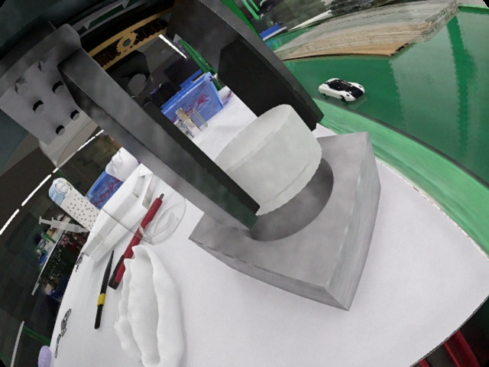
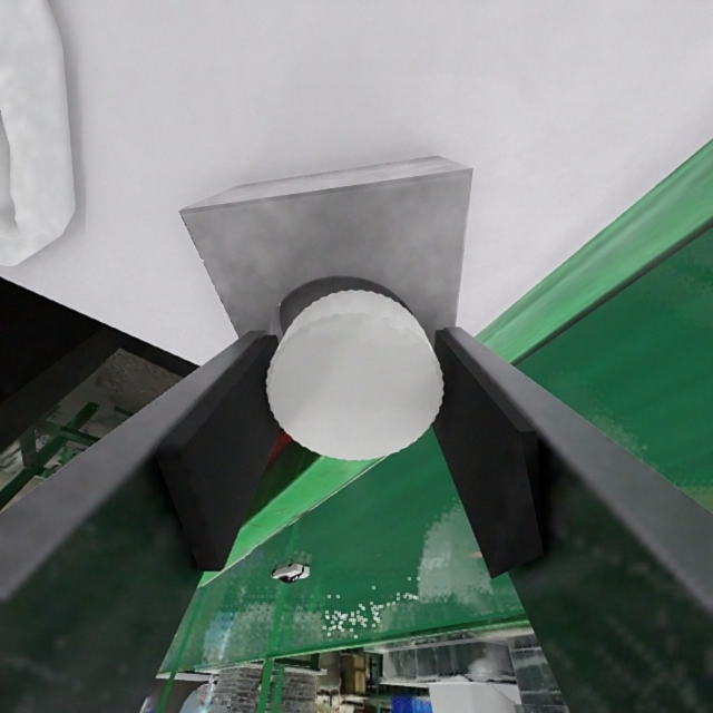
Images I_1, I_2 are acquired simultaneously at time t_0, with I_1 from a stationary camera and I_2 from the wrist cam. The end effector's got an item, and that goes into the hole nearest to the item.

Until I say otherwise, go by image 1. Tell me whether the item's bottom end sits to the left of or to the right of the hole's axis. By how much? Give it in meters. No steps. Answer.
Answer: right, 0.0030 m
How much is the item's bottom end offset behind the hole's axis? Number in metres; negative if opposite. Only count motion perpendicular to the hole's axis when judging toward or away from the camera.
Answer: 0.0018
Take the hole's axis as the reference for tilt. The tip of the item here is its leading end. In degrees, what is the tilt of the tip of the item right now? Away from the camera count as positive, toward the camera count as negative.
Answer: -10.6°
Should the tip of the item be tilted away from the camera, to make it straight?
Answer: Yes
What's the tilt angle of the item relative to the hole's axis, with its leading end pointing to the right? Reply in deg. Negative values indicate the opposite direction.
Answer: 5.1
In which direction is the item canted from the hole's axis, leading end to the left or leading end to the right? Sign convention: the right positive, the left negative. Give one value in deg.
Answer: 5.1
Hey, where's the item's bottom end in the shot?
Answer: (277, 174)
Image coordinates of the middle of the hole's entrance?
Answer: (279, 191)
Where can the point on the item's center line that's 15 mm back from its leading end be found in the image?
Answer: (251, 145)
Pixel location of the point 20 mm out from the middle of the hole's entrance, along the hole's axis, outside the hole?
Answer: (251, 153)
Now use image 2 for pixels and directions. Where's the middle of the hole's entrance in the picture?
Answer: (344, 346)
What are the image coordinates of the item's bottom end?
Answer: (355, 359)
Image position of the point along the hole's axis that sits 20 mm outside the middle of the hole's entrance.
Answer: (338, 398)
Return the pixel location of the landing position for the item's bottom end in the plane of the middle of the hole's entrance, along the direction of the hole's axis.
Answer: (356, 347)
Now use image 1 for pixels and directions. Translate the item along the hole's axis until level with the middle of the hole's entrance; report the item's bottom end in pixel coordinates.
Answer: (284, 184)
